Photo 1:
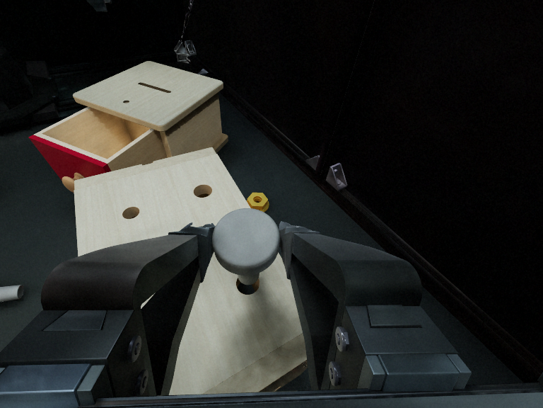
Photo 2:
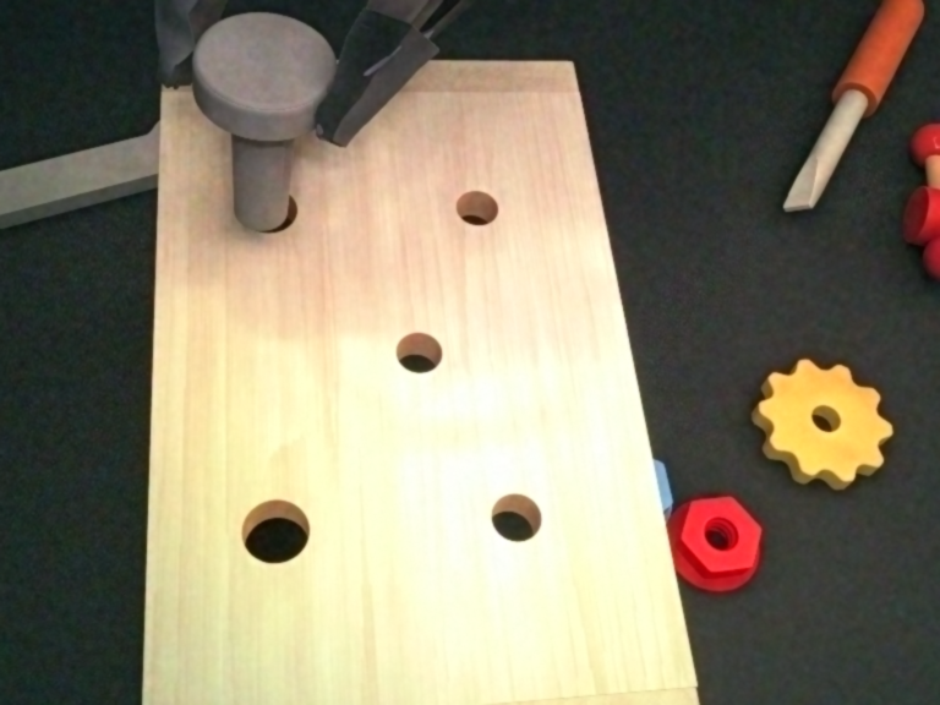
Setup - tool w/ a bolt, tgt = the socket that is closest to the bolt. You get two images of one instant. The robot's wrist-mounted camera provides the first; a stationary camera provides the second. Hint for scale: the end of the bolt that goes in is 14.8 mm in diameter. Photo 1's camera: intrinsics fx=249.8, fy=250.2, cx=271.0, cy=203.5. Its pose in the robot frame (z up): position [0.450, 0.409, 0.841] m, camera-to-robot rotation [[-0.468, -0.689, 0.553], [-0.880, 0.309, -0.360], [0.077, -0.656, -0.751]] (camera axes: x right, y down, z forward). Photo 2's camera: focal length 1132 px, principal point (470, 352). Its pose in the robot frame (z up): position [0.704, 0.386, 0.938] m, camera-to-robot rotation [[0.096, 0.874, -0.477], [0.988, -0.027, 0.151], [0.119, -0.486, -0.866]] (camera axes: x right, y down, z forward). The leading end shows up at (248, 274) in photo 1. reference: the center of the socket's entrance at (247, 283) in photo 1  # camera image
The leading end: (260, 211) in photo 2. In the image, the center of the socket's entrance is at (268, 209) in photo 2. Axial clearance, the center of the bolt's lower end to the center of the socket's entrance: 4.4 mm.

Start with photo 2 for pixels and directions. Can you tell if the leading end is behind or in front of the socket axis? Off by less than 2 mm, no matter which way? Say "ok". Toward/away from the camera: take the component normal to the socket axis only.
in front
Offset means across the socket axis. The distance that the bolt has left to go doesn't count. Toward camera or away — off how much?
3.6 mm toward the camera.
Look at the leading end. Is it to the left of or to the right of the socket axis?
left
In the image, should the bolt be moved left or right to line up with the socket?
Right
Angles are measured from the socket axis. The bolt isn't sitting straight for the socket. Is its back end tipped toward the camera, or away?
Away
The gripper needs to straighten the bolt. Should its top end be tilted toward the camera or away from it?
toward
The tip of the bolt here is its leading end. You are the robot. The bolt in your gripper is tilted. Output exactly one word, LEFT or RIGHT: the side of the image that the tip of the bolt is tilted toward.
LEFT
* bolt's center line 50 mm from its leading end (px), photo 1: (246, 239)
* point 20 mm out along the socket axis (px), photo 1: (248, 269)
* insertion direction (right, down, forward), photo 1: [-0.08, 0.66, 0.75]
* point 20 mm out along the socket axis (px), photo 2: (266, 164)
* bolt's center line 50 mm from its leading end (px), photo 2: (265, 74)
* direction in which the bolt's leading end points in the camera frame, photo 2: [-0.17, 0.55, 0.82]
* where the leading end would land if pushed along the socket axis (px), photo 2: (261, 220)
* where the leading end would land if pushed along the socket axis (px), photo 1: (248, 277)
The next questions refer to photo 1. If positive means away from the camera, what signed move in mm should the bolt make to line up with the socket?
-4.2 mm
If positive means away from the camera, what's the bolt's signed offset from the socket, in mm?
+4.2 mm
